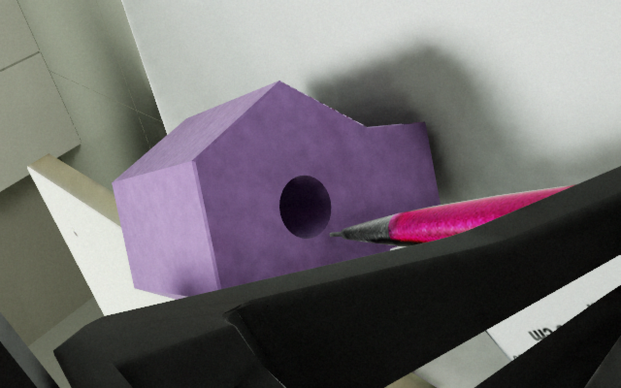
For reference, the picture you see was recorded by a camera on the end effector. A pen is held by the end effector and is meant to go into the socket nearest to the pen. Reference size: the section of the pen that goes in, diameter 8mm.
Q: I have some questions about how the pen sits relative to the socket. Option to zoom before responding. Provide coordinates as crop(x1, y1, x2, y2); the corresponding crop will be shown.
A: crop(230, 130, 430, 330)
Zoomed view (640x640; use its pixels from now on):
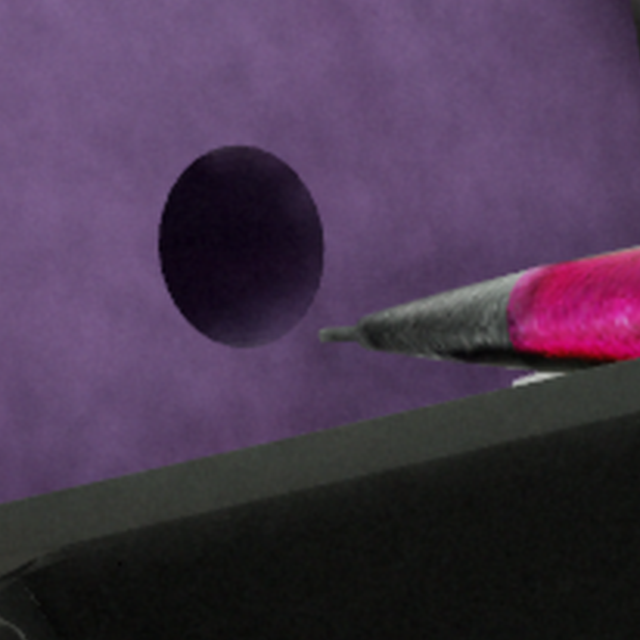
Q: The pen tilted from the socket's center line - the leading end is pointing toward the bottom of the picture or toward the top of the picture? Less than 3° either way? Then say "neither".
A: neither
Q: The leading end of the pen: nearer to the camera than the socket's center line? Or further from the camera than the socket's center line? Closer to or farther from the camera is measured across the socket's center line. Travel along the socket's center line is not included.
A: further
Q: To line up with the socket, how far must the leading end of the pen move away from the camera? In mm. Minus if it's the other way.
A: -6
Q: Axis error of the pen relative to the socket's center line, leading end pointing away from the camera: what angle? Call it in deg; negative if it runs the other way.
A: -1.5
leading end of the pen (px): (323, 335)
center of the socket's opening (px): (243, 246)
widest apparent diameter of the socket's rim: 203 px
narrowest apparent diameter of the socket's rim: 164 px
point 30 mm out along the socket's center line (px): (563, 215)
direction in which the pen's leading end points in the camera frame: [-0.60, 0.10, 0.79]
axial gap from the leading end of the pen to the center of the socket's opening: 1 mm
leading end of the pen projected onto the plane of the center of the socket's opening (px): (316, 335)
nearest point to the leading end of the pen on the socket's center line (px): (251, 245)
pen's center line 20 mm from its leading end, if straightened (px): (528, 329)
